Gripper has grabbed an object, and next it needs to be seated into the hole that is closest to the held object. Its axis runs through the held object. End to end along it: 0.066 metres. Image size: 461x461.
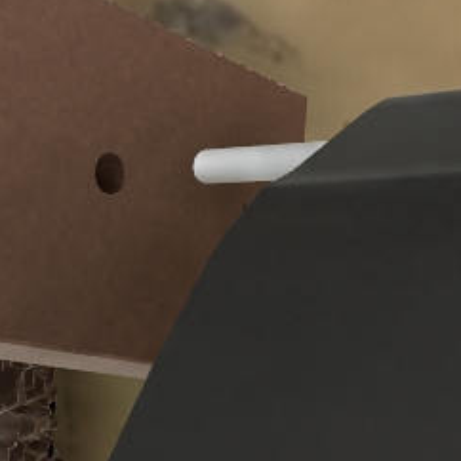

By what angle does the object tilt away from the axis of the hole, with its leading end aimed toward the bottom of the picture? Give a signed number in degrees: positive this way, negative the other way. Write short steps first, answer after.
Leading end at [203, 166]
10 mm back along its center line: [256, 163]
If it were straight, that would be at [257, 160]
The difference has a component of 2.5 px toward the bottom of the picture
At about 7.47 px/mm, that's 2.5 / 7.47 = 0.3 mm
Its back end leans asin(0.3 / 10) = 2° that way, so its leading end points toward the top of the picture
So: -2
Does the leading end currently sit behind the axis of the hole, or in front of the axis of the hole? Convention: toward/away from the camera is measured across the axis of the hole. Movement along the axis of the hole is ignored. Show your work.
Leading end at [203, 166], hole at [110, 173]
Gap along the axis ≈ 16.3 mm
Pushed straight in, it lands at [123, 175]
Its miss has a component of 13.7 px away from the viewer
Scale that way ≈ 4.86 px/mm
Offset = 13.7 / 4.86 = 2.8 mm
So: behind
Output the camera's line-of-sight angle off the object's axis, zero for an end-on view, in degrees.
46°
